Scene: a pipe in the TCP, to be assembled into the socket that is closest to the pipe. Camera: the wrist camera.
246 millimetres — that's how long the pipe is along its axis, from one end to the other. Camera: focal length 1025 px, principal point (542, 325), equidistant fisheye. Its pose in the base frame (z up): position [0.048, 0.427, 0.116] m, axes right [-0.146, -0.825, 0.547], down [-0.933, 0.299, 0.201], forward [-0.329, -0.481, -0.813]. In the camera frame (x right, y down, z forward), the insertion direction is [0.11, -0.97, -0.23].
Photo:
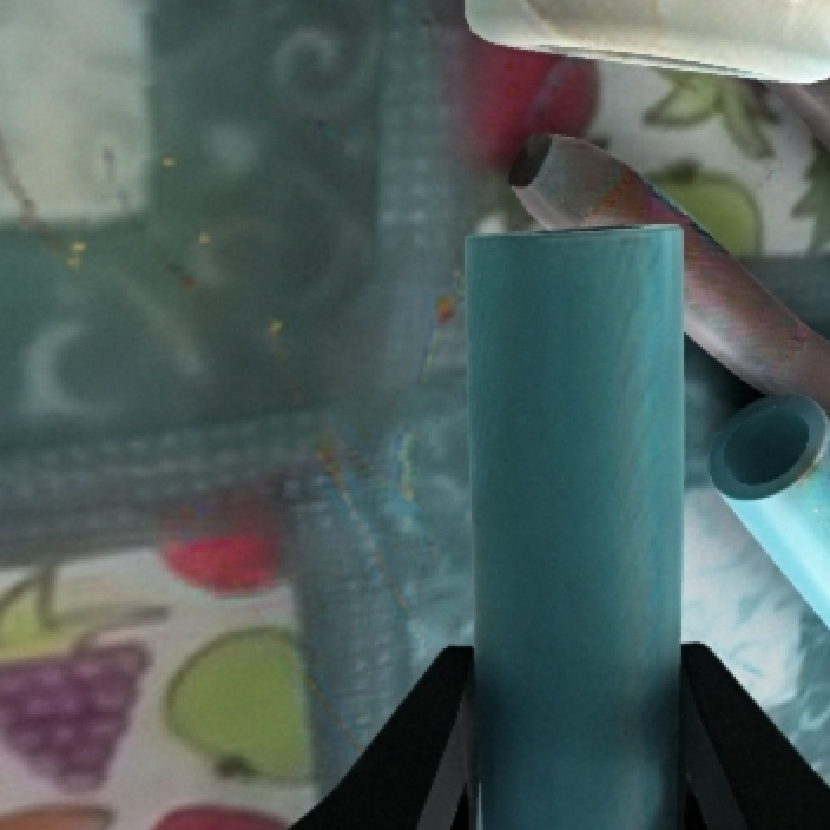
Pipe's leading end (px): (573, 224)
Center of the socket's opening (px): (651, 59)
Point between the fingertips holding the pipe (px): (575, 686)
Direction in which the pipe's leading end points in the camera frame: [-0.01, -1.00, -0.08]
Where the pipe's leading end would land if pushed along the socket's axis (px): (593, 52)

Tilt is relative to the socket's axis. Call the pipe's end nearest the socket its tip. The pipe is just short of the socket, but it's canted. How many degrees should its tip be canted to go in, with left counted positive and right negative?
-8°

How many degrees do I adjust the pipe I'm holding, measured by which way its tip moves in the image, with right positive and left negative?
8°

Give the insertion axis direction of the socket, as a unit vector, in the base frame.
[0.96, -0.27, 0.05]

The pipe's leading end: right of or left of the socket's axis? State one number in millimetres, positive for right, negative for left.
-5.4

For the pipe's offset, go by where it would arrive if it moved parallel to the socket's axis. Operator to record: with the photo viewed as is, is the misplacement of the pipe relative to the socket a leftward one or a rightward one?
Leftward

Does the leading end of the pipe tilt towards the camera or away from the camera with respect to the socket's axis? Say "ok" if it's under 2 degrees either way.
Away

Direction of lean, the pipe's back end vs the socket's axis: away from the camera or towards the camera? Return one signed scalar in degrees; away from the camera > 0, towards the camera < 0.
-8

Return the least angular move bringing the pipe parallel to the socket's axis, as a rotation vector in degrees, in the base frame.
[-3, -11, -1]

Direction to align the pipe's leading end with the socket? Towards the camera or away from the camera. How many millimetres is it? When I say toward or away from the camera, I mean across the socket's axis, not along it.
Can't tell exactly from this view: somewhere between 5.0 mm towards and 13.0 mm away. A closer look or another angle would help.

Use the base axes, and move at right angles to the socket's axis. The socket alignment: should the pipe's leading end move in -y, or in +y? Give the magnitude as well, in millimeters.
4.0 mm -y
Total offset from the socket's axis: 5.4 mm
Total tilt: 11 degrees
